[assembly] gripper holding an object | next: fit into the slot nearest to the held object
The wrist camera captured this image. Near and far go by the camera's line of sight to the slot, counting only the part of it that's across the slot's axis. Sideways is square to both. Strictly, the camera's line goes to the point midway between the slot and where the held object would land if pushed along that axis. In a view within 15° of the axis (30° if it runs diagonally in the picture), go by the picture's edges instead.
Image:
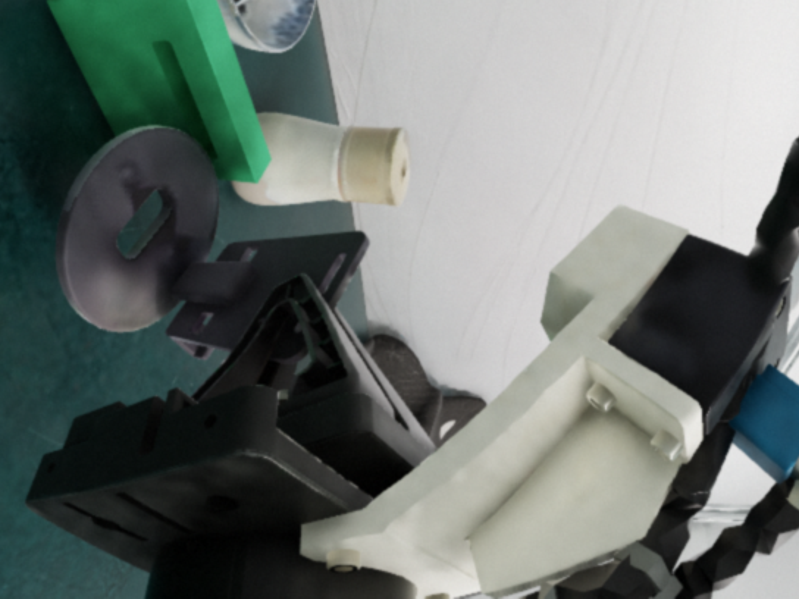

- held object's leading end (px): (206, 159)
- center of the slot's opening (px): (186, 103)
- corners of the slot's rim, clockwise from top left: (150, 41), (169, 39), (219, 159), (201, 158)
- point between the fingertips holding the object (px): (301, 287)
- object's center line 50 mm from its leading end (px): (138, 242)
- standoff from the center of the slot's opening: 3.9 mm
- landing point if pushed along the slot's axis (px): (210, 153)
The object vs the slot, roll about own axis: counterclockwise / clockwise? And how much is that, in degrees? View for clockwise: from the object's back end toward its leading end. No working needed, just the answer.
clockwise, 1 degree
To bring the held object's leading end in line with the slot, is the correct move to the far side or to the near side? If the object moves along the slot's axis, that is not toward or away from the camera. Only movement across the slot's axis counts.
near side
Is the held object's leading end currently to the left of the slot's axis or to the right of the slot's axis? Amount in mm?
right, 21.4 mm
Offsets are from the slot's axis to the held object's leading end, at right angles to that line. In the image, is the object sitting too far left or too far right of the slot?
Right
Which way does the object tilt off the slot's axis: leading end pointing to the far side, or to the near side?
near side
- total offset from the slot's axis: 27.7 mm
